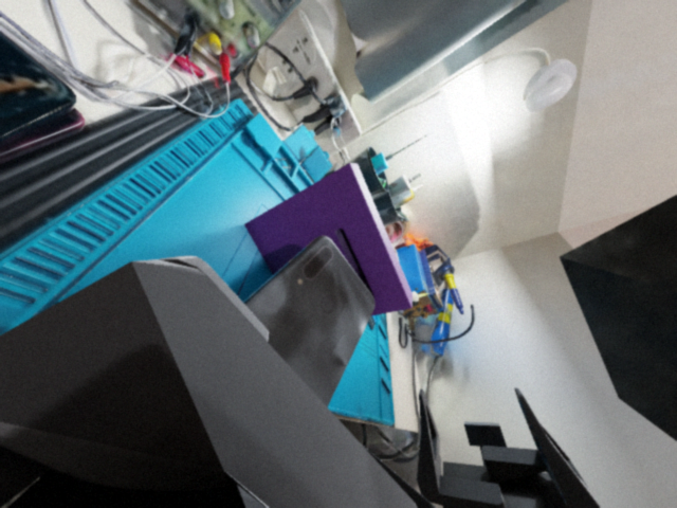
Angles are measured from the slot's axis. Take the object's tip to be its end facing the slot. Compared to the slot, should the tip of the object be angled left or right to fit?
Left.
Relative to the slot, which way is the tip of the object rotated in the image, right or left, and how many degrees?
Right, 9 degrees
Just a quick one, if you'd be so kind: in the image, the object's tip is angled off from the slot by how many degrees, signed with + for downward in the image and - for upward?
-13°
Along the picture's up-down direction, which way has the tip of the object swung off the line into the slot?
Upward
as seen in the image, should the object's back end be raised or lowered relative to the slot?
it should be raised.
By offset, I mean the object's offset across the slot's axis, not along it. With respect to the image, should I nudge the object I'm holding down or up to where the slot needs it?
down
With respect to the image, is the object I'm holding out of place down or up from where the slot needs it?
up
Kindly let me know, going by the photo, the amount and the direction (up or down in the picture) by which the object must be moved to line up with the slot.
Down, 7.9 mm
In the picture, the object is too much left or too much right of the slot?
Too much right
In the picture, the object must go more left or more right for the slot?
More left
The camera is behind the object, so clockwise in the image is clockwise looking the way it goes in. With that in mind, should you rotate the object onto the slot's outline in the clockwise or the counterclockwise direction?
Rotate it in the clockwise direction.
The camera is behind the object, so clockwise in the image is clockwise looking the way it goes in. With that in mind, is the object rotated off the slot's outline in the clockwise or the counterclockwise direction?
It's rotated off in the counterclockwise direction.
